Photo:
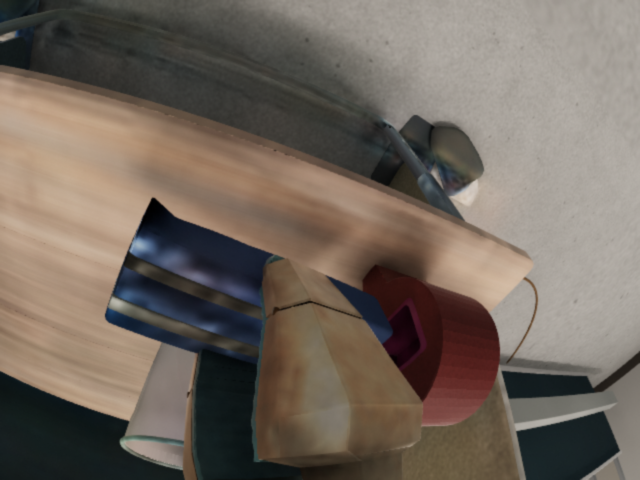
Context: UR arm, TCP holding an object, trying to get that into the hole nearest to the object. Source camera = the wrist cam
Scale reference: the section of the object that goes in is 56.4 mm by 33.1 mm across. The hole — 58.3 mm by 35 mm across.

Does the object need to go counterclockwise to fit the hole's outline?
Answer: No

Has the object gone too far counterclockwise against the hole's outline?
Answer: Yes

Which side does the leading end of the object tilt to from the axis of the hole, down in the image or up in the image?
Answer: Down

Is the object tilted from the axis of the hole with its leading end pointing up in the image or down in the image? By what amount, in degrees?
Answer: 4° down

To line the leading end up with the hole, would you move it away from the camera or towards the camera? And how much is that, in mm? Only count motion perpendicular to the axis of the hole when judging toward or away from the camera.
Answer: 0 mm

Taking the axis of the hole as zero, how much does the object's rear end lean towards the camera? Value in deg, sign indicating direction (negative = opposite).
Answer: 13

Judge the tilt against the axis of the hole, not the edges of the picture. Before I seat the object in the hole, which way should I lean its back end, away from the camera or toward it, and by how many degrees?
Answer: Away from the camera, by 13 degrees.

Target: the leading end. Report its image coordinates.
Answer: [355, 343]

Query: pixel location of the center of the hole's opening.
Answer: [386, 349]

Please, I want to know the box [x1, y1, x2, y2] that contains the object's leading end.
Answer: [321, 296, 397, 388]

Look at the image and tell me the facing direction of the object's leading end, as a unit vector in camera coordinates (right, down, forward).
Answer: [0.76, 0.40, 0.51]

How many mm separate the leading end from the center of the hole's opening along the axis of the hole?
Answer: 24 mm

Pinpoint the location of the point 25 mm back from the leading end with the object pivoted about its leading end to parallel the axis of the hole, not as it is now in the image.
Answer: [319, 335]

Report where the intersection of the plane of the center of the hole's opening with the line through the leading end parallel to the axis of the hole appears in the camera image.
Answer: [386, 349]
